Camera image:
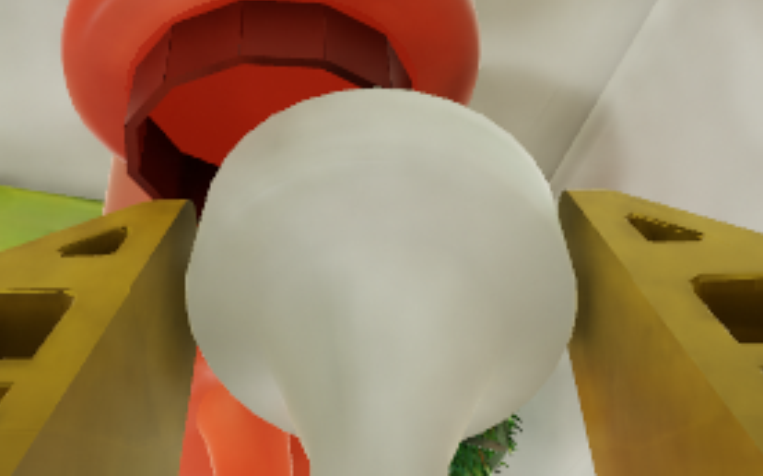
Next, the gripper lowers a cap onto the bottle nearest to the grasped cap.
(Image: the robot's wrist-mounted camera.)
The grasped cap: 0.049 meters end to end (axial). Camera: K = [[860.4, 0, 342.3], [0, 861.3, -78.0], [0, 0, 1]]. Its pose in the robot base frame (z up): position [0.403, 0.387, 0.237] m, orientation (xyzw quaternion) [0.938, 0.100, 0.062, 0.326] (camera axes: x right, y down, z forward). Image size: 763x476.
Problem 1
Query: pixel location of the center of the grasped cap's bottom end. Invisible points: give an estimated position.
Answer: (379, 233)
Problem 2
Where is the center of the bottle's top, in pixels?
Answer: (271, 157)
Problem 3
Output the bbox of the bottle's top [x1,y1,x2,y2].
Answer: [123, 58, 416, 238]
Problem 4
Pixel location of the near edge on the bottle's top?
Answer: (261, 56)
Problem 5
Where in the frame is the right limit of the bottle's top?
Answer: (419, 150)
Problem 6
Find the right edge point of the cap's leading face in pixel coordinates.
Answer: (556, 235)
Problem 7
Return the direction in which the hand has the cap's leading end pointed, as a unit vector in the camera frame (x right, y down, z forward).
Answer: [0.04, -0.36, 0.93]
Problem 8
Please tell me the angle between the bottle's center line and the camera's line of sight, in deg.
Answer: 54 degrees
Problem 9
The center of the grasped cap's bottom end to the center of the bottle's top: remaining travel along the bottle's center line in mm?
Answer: 7.1 mm
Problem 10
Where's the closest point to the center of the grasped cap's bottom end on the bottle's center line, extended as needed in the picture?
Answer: (271, 212)
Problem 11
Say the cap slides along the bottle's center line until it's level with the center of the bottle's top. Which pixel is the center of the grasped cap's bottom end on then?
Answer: (374, 180)
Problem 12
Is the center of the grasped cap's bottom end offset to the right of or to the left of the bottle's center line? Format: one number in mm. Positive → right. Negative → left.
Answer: +12.1
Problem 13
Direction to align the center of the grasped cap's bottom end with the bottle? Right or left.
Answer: left
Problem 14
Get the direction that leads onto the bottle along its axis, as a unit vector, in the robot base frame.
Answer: [0.00, 0.00, -1.00]
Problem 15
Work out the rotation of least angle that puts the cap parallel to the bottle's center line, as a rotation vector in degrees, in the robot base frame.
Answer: [16, 9, 0]
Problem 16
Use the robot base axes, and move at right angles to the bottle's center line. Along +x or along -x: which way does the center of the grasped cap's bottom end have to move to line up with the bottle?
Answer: -x
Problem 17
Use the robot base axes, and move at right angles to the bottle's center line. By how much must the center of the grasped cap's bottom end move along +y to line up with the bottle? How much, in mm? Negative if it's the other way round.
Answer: +2.4
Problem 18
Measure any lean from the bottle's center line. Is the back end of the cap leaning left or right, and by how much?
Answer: Left, 5°
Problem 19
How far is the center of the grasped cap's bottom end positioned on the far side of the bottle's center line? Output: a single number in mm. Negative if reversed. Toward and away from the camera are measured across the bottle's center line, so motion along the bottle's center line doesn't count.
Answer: +5.4
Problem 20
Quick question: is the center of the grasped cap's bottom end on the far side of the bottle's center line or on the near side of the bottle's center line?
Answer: far side
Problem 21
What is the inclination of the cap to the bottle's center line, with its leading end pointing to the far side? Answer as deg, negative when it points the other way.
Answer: +18
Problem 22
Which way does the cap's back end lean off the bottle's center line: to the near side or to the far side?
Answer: near side
